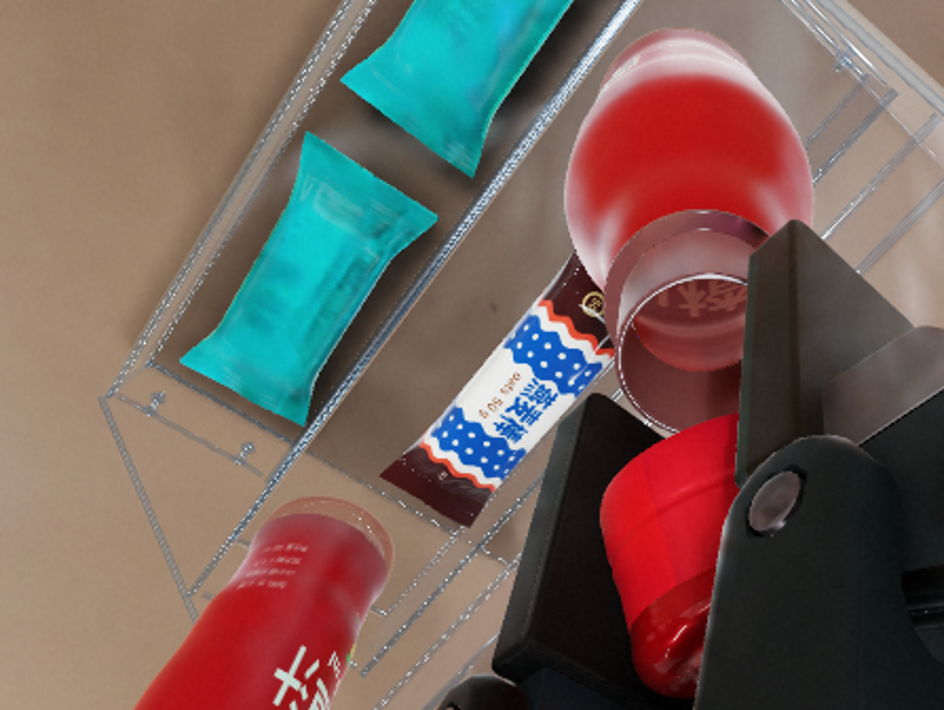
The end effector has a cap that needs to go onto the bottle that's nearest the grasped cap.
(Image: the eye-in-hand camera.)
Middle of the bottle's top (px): (707, 360)
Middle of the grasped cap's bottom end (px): (727, 481)
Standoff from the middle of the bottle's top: 21 mm
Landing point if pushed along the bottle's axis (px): (715, 388)

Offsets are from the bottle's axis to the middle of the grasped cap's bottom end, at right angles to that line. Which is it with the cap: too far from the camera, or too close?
Too far from the camera, 4 mm.

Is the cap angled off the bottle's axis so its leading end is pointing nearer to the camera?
Yes

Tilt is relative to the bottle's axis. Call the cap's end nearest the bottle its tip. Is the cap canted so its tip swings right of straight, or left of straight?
Left

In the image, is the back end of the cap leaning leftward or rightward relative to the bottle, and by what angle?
Rightward, 10°
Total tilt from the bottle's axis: 31°
